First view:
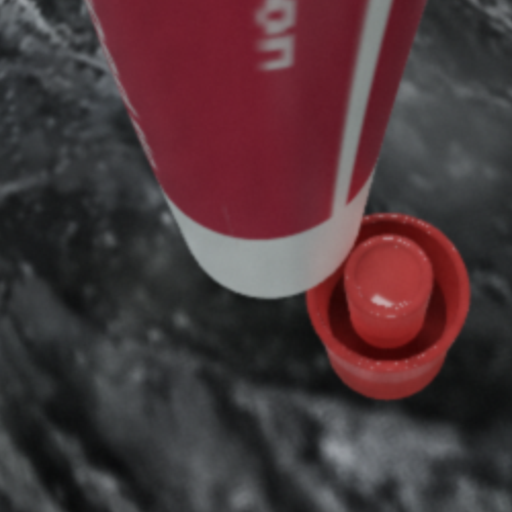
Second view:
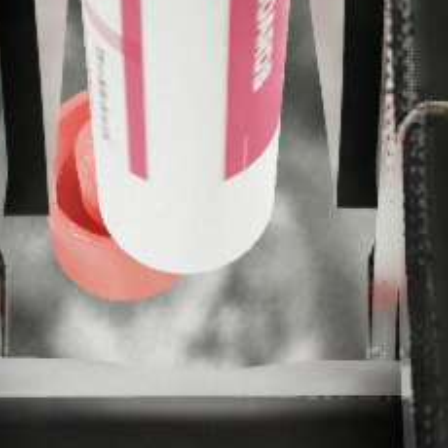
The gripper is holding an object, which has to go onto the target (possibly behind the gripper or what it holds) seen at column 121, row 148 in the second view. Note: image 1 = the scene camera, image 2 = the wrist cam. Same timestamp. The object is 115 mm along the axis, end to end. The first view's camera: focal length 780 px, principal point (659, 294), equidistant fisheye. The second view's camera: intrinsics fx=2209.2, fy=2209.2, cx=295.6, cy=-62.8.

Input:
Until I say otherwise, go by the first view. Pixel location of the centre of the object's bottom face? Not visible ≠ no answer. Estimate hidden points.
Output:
(271, 209)
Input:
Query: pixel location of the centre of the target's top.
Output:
(388, 275)
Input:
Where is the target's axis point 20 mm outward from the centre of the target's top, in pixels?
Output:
(392, 195)
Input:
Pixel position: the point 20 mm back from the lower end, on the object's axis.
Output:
(264, 114)
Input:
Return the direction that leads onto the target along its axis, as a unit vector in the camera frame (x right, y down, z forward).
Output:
[-0.34, 0.30, 0.89]
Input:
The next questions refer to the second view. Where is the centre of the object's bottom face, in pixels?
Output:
(186, 196)
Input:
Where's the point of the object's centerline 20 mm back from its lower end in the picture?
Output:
(186, 97)
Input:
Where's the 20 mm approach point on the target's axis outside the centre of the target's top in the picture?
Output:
(117, 76)
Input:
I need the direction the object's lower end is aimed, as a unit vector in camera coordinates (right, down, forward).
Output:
[-0.04, 0.54, 0.84]
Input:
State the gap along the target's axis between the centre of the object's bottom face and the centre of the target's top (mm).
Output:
12.1 mm
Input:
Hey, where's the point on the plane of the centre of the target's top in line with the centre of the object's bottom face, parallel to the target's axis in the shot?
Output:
(185, 234)
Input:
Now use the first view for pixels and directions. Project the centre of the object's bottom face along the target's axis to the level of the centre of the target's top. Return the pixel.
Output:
(285, 255)
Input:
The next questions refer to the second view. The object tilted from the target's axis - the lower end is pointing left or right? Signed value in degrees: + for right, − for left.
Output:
0
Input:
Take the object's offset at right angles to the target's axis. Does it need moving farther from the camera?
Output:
Yes.
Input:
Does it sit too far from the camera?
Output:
No.
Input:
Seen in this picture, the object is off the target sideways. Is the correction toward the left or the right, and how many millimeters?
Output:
Toward the left, 6.4 mm
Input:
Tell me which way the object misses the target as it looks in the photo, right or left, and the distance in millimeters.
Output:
Right, 6.4 millimeters
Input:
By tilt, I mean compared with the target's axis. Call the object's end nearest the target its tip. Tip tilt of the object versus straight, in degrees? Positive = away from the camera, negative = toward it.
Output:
-7°
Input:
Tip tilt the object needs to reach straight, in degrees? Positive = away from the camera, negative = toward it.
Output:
+7°
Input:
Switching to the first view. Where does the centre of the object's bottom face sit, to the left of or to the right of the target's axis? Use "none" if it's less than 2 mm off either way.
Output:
left
